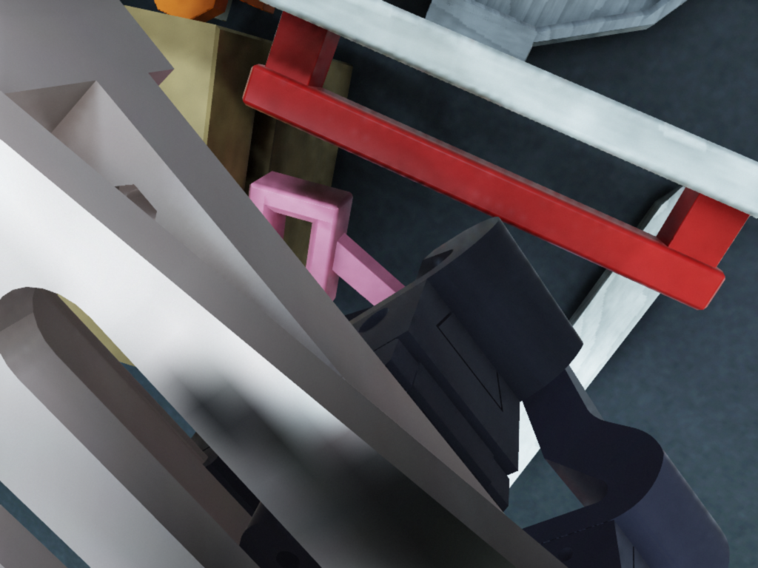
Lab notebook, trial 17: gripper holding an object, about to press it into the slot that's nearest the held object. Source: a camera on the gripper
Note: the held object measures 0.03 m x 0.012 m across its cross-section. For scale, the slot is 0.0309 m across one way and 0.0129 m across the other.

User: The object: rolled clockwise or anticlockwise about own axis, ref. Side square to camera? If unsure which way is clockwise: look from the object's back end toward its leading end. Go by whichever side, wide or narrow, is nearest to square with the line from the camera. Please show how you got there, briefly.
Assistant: Across its leading end, its midline runs from (248, 285) to (259, 175)
Square to the camera, that would run from (237, 291) to (270, 174)
So it's rolled about 26° anticlockwise
Answer: anticlockwise

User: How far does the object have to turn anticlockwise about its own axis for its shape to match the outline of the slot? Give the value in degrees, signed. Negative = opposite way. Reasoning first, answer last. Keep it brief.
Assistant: Across its leading end, its midline runs from (248, 285) to (259, 175)
Matched to the slot, that would run from (244, 288) to (263, 173)
So it's rolled about 9° anticlockwise
Answer: -9

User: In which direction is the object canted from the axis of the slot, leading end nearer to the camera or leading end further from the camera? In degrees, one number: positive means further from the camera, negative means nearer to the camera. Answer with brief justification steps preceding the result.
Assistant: If it were straight, the object would be seen about 68° from end-on
It's seen about 69° from end-on
Its back end leans 69 - 68 = 1° further from the camera, so its leading end points nearer to the camera
Answer: -1

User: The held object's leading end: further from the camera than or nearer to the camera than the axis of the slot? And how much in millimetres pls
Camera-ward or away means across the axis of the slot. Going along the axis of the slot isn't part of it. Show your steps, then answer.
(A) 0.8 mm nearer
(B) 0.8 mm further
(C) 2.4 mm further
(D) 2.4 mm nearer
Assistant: Leading end at (253, 232), slot at (258, 172)
Gap along the axis ≈ 1.7 mm
Pushed straight in, it lands at (247, 231)
Its miss has a component of 3.8 px further from the camera
Scale that way ≈ 1.61 px/mm
Offset = 3.8 / 1.61 = 2.4 mm
Answer: C
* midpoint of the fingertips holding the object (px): (483, 293)
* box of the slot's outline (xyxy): [237, 106, 278, 238]
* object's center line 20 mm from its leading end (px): (329, 254)
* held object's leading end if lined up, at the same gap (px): (264, 173)
